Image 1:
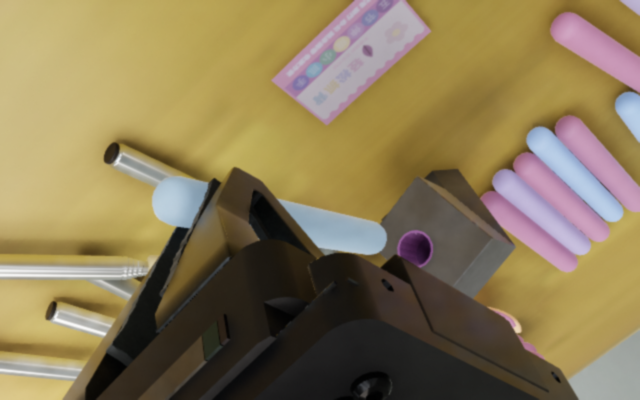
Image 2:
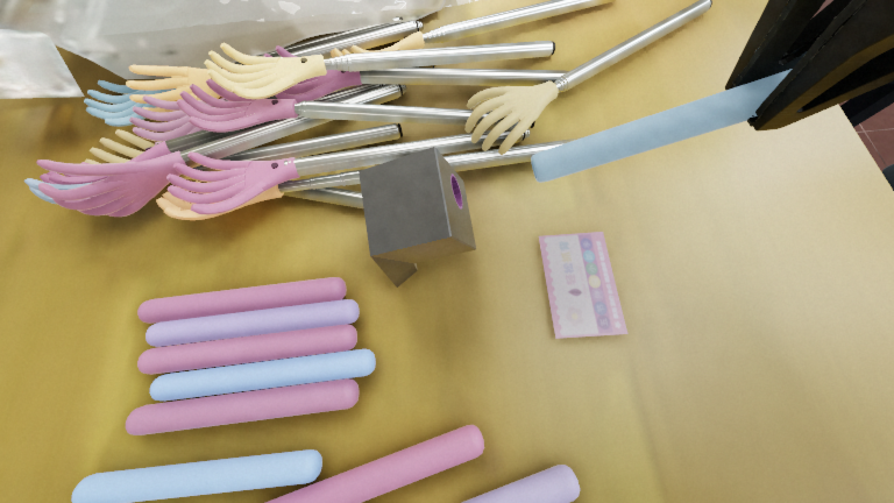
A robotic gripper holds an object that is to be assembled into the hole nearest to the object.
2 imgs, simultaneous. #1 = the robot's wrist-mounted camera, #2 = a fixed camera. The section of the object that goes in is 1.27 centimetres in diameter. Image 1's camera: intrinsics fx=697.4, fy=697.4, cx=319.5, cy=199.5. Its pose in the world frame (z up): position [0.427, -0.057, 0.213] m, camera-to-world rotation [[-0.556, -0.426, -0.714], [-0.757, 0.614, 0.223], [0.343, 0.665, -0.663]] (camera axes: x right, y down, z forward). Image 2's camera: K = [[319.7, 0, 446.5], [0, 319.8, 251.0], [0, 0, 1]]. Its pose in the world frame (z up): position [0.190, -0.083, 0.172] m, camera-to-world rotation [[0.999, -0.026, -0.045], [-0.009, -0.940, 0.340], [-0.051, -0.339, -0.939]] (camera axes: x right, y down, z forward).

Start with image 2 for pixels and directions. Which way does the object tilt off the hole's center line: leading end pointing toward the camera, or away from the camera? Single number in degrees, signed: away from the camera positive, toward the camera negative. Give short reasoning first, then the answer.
Leading end at [533, 169]
50 mm back along its center line: [663, 128]
If it were straight, that would be at [667, 132]
The difference has a component of 3.2 px away from the camera
At about 1.14 px/mm, that's 3.2 / 1.14 = 2.8 mm
Its rear end leans asin(2.8 / 50) = 3° that way, so its leading end points toward the camera
=> -3

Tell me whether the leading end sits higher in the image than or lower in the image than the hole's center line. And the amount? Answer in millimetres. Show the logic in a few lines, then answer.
Leading end at [533, 169], hole at [456, 191]
Gap along the axis ≈ 34.0 mm
Pushed straight in, it lands at [457, 190]
Its miss has a component of 0.4 px up in the image
Scale that way ≈ 2.26 px/mm
Offset = 0.4 / 2.26 = 0.2 mm
=> 0.2 mm higher
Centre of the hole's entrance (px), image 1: [414, 249]
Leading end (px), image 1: [374, 238]
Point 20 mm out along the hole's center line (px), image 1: [395, 244]
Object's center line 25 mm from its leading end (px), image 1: [338, 231]
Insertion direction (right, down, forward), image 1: [0.50, 0.16, 0.85]
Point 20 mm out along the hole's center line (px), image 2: [501, 179]
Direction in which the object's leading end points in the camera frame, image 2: [-0.94, 0.26, 0.23]
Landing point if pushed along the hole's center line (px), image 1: [409, 247]

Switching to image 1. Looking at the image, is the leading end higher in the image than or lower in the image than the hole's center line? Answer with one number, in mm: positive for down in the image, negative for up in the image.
-0.1
